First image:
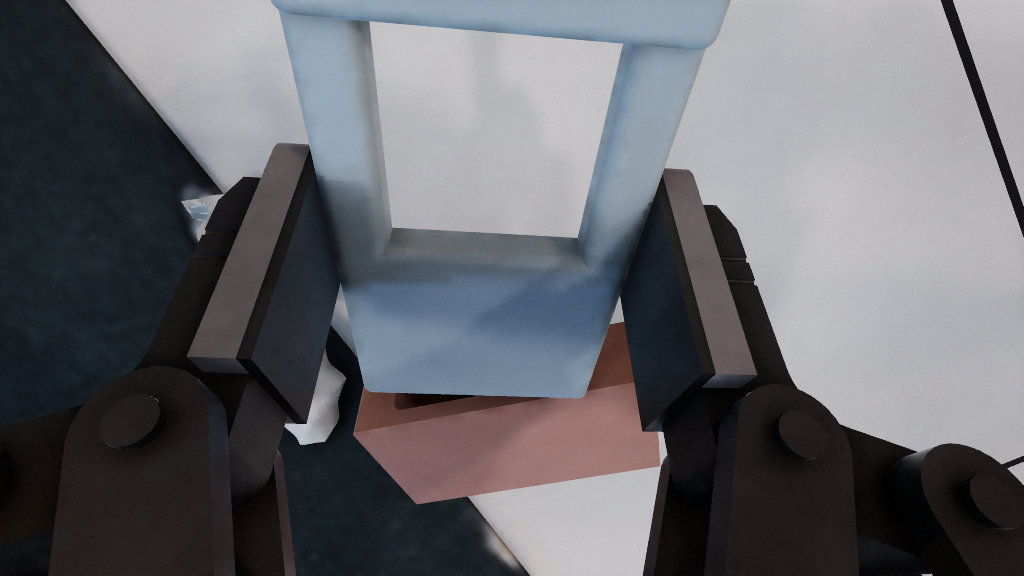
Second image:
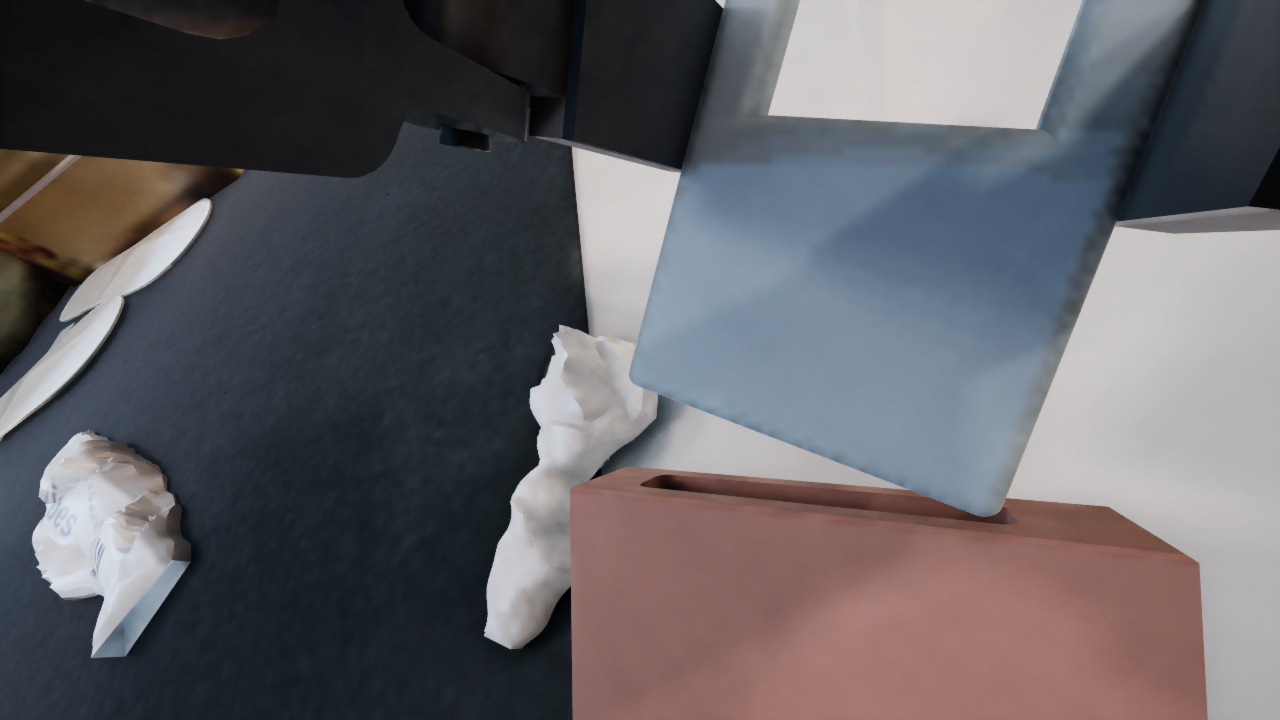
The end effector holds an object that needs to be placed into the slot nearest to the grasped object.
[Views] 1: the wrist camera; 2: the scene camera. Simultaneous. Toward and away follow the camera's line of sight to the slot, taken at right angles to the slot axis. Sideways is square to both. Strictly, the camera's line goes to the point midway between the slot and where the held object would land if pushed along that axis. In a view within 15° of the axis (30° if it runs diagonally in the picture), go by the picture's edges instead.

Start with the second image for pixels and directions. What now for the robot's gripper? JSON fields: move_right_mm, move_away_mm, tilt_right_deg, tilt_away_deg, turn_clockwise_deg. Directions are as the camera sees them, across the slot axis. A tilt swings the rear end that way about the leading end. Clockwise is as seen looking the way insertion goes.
{"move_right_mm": 2.4, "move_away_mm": 8.9, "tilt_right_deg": -18, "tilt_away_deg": 5, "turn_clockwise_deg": -2}
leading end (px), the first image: (477, 383)
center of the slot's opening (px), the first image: (491, 375)
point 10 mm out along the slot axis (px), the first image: (480, 351)
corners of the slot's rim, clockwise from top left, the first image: (398, 377), (588, 340), (596, 374), (392, 411)
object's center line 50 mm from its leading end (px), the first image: (488, 202)
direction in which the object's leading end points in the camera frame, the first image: [-0.09, 0.71, 0.70]
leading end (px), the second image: (782, 437)
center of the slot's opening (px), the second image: (800, 494)
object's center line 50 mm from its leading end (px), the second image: (900, 62)
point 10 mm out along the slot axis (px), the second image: (799, 429)
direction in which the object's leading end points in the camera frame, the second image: [-0.25, 0.96, 0.15]
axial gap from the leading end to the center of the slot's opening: 9.9 mm
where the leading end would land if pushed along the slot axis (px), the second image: (784, 508)
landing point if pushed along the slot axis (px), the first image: (488, 406)
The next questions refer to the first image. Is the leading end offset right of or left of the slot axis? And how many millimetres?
left, 3.9 mm
